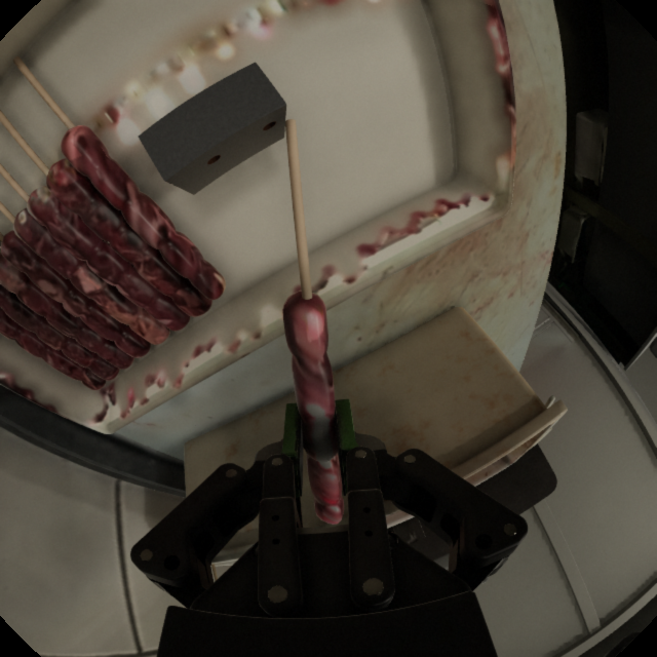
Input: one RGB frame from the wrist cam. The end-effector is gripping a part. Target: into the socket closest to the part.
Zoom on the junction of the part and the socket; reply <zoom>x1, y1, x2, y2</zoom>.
<zoom>240, 100, 350, 210</zoom>
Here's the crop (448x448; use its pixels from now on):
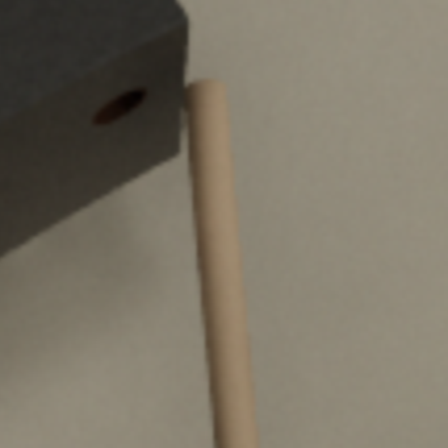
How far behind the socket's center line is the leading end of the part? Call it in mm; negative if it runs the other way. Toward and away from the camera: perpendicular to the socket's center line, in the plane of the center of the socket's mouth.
0.7
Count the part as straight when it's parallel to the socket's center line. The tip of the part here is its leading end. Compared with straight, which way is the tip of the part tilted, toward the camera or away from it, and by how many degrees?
Away from the camera, 4°
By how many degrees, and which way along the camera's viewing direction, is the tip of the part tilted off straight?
4° away from the camera
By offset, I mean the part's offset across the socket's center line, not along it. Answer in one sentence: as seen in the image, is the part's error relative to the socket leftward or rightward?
Its error is rightward.
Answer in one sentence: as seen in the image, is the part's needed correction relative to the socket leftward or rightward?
Its needed correction is leftward.
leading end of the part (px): (204, 84)
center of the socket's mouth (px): (120, 107)
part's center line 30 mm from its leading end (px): (229, 373)
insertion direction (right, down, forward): [-0.52, -0.79, -0.32]
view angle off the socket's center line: 70°
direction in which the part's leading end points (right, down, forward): [-0.08, -0.94, -0.33]
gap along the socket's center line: 2.5 mm
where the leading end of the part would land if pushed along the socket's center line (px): (191, 66)
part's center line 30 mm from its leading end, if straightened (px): (368, 330)
